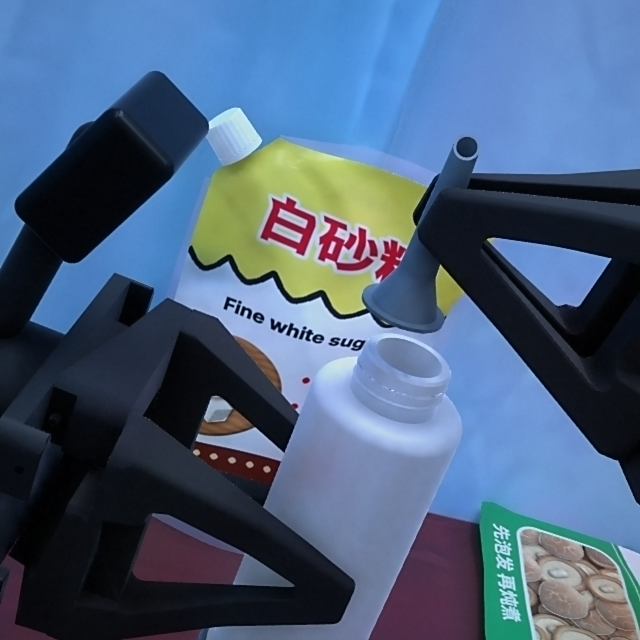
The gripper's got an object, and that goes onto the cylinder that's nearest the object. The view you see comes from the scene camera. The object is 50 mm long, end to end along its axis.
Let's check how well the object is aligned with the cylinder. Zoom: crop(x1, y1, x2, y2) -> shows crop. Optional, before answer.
crop(250, 40, 640, 430)
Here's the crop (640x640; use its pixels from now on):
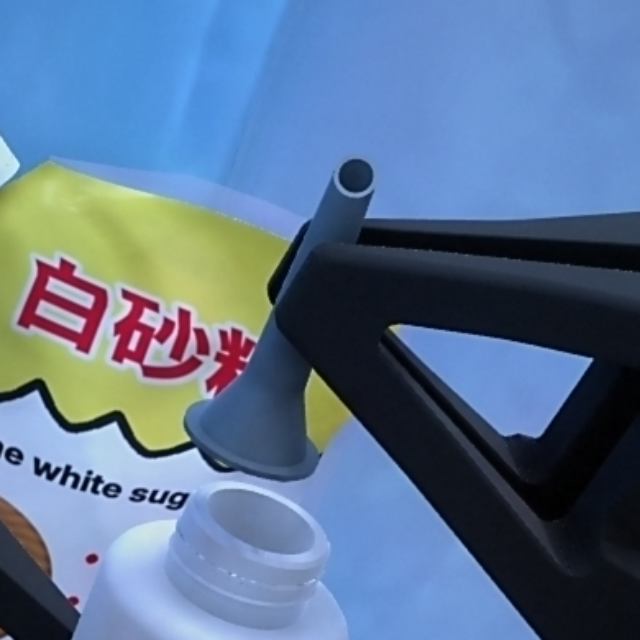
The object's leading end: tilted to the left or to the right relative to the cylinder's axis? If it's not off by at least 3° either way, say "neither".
neither
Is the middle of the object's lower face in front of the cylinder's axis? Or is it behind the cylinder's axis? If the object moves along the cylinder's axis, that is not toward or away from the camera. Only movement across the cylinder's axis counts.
In front
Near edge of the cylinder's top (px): (247, 553)
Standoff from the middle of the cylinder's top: 15 mm
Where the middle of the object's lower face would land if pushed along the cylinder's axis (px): (216, 521)
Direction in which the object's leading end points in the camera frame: [-0.31, 0.84, 0.45]
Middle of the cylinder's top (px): (261, 520)
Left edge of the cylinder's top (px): (191, 490)
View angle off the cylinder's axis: 63°
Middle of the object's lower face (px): (250, 442)
